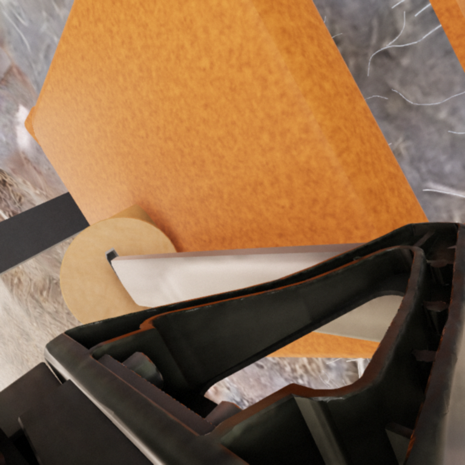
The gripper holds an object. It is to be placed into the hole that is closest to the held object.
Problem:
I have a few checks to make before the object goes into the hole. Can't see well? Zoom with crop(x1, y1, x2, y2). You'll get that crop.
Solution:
crop(0, 140, 260, 400)
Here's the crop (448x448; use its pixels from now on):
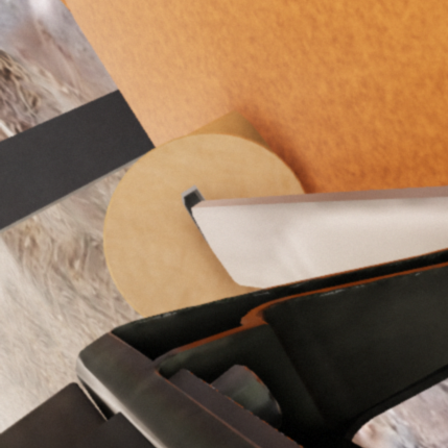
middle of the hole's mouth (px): (214, 232)
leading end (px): (218, 245)
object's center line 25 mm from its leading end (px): (260, 247)
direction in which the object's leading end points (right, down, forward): [-0.65, 0.06, 0.76]
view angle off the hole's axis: 6.4°
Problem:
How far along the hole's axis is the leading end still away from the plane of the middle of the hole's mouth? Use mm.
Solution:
Unclear when looking along the axis: roughly 0 to 17 mm. A look from the side would settle it.
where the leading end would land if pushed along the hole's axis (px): (213, 244)
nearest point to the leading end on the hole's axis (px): (219, 232)
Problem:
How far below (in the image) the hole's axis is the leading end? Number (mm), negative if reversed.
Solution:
4
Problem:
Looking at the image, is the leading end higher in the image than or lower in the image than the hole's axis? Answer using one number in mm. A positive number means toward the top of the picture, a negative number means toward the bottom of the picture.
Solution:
-4
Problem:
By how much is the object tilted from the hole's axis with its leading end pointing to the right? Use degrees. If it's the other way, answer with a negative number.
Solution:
-19.0
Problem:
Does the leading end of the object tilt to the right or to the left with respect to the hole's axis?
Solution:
left
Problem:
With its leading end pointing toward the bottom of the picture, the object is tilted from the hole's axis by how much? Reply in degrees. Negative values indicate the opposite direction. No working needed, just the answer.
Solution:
-1.2
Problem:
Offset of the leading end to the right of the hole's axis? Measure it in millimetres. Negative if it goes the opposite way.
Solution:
0
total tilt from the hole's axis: 19.0°
